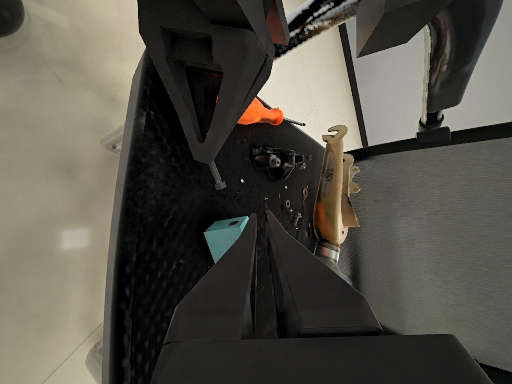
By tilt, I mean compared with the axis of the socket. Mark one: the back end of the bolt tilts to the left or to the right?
left
